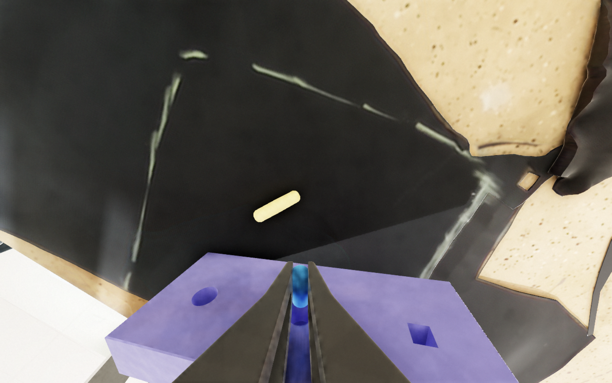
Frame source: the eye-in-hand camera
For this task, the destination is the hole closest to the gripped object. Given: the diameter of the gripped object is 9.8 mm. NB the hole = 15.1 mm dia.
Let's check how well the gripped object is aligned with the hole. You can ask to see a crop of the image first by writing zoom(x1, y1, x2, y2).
zoom(220, 230, 330, 340)
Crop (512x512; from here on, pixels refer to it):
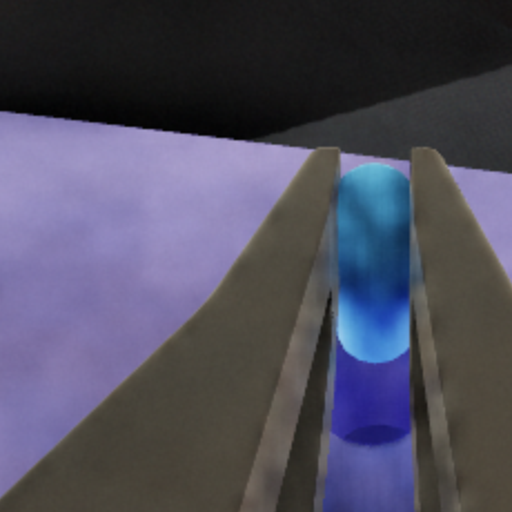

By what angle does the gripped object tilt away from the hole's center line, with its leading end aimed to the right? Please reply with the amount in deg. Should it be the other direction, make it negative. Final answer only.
0

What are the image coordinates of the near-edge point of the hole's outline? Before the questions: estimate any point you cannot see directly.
[375, 446]

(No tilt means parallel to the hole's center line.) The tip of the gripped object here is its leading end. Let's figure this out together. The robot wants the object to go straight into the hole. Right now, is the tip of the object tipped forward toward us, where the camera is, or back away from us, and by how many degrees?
Back away from us, 9 degrees.

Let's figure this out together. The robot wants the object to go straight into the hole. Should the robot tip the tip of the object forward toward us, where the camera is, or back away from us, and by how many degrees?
Forward toward us, 9 degrees.

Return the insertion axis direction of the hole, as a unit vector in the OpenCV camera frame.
[0.02, 0.96, 0.28]

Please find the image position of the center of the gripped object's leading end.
[377, 333]

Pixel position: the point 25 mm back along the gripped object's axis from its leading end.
[372, 185]

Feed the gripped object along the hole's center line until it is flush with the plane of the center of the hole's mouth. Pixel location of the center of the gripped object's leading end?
[378, 357]

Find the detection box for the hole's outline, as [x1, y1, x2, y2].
[310, 333, 437, 446]

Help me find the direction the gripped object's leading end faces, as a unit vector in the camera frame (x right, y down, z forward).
[0.01, 0.91, 0.42]

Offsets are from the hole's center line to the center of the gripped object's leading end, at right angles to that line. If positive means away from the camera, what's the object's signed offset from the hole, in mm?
+3.9 mm

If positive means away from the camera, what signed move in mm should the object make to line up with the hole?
-3.9 mm

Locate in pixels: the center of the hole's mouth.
[373, 386]
